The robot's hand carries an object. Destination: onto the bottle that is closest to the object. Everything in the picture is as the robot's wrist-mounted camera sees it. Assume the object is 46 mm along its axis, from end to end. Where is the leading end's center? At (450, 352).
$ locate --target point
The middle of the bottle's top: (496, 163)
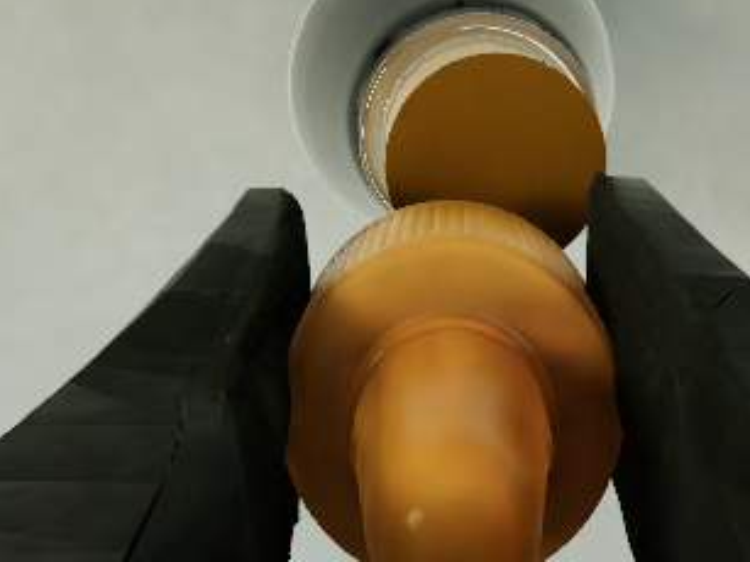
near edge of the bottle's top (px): (461, 56)
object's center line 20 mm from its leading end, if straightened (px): (467, 439)
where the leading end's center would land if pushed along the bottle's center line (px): (441, 309)

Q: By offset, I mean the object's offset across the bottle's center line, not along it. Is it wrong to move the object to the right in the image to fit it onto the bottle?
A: No

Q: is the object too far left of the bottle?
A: yes

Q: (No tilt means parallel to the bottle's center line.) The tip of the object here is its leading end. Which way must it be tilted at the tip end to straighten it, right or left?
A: left

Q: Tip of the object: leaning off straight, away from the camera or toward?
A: Away

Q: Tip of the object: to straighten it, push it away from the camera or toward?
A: Toward

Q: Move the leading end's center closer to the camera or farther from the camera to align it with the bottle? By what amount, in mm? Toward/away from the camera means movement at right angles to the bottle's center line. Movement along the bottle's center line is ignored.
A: 13.8 mm closer

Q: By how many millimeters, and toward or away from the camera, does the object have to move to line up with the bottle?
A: 13.8 mm toward the camera.
